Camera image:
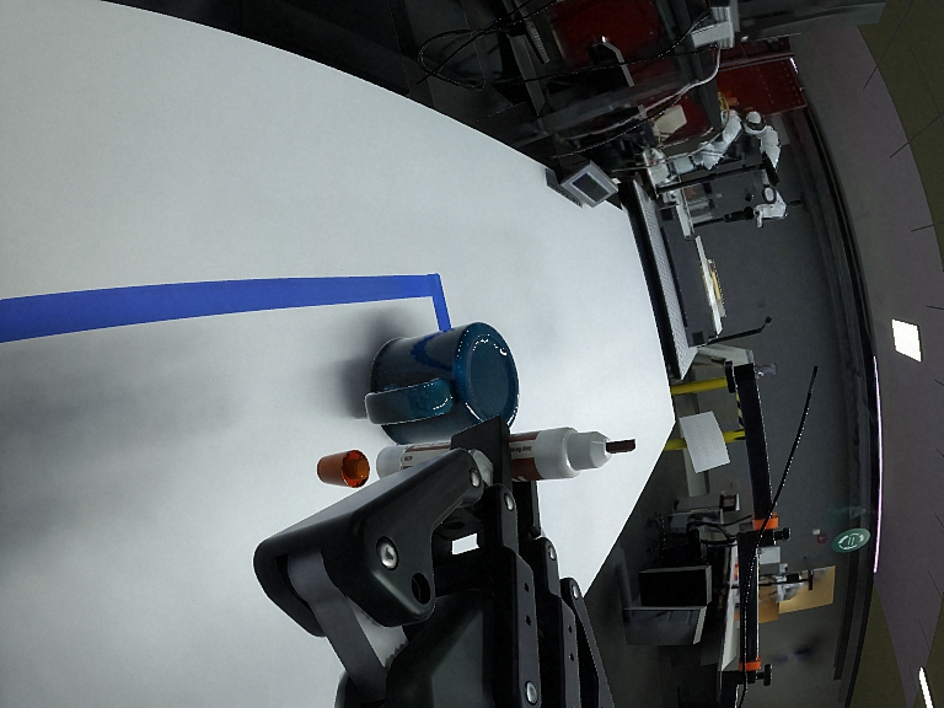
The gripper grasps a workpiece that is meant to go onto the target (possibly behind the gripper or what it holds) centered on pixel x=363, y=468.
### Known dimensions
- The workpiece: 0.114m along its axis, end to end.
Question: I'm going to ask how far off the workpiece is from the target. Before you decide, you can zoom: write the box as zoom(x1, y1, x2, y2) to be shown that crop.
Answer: zoom(300, 400, 430, 530)
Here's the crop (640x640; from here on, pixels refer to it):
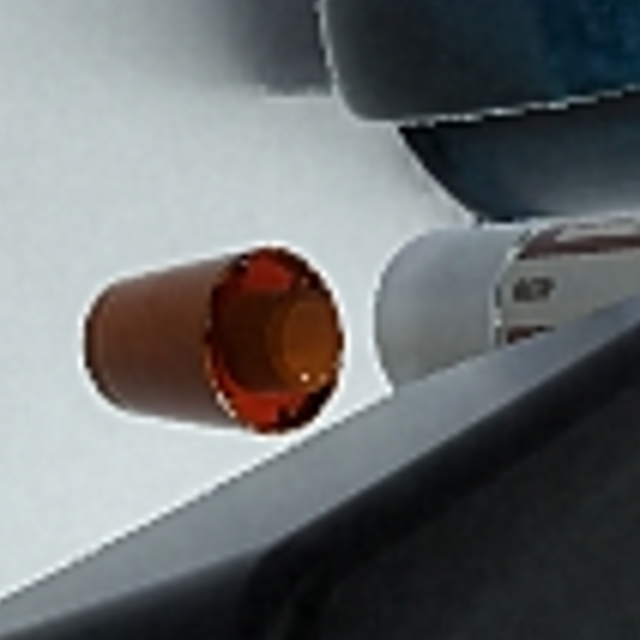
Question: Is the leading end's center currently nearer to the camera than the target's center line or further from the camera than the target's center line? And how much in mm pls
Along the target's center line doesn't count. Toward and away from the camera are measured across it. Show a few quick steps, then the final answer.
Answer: Leading end at [446, 326], target at [312, 339]
Gap along the axis ≈ 18.7 mm
Pushed straight on, it lands at [309, 332]
Its miss has a component of 2.9 px nearer to the camera
Scale that way ≈ 7.5 px/mm
Offset = 2.9 / 7.5 = 0.4 mm
Final answer: Nearer, 0.4 mm
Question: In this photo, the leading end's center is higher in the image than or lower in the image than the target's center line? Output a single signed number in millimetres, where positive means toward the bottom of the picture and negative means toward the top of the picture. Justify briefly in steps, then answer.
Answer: Leading end at [446, 326], target at [312, 339]
Gap along the axis ≈ 18.7 mm
Pushed straight on, it lands at [309, 332]
Its miss has a component of 6.9 px toward the top of the picture
Scale that way ≈ 10.22 px/mm
Offset = 6.9 / 10.22 = 0.7 mm
Final answer: -0.7
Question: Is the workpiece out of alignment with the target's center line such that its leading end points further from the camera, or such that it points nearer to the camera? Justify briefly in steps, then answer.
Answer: If it were straight, the workpiece would be seen about 46° from end-on
It's seen about 41° from end-on
Its tail end leans 46 - 41 = 5° nearer to the camera, so its leading end points further from the camera
Final answer: Further
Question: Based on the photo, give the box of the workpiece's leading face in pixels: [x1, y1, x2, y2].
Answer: [370, 229, 518, 423]
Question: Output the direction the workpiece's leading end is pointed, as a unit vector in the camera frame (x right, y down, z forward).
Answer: [-0.77, 0.20, 0.61]
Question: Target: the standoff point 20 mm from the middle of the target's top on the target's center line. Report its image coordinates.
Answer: [460, 332]
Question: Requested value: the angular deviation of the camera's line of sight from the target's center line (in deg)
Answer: 43°
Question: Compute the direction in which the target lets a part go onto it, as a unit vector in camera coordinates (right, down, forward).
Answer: [-0.82, 0.19, 0.53]
